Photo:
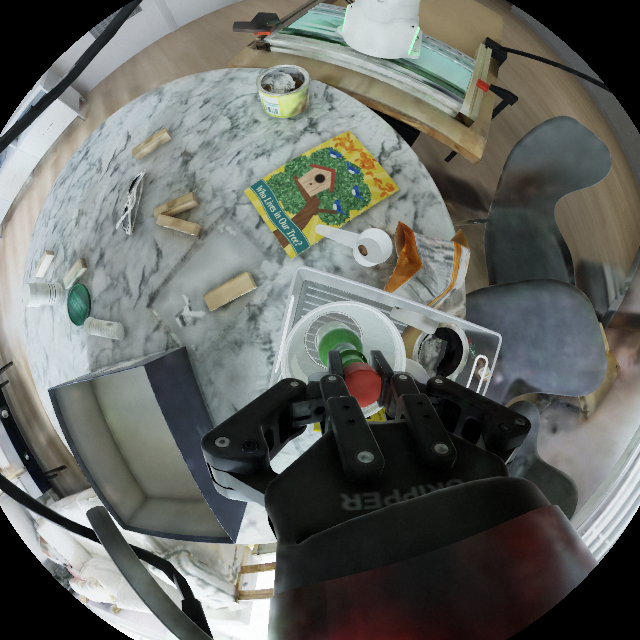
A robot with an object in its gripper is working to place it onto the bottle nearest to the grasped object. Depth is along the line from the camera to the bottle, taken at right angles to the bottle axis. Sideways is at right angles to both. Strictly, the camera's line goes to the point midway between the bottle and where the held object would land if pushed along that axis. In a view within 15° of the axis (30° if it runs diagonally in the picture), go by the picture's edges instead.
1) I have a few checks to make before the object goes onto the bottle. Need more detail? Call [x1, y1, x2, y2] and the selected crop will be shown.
[300, 330, 400, 430]
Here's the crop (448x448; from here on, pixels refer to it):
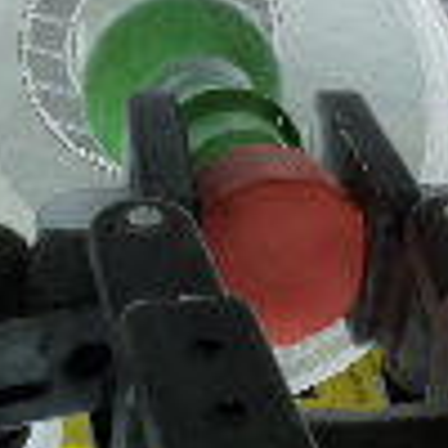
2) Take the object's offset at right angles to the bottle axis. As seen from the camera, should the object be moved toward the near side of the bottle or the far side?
far
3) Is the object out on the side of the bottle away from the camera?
No
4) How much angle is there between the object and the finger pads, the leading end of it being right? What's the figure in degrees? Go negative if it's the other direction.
0
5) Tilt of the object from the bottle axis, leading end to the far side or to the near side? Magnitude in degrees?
3° to the near side
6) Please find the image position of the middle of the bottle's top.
x=240, y=190
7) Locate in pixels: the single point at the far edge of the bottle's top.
x=267, y=242
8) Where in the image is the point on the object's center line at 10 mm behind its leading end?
x=273, y=253
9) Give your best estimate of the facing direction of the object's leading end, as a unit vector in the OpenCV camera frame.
[-0.04, -0.13, 0.99]
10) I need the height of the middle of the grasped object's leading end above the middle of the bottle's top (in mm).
32.0
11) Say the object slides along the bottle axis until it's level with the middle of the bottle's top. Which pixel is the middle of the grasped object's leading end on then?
x=226, y=164
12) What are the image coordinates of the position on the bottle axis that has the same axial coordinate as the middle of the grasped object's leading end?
x=274, y=256
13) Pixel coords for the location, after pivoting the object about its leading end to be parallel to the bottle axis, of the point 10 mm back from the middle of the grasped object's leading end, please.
x=272, y=250
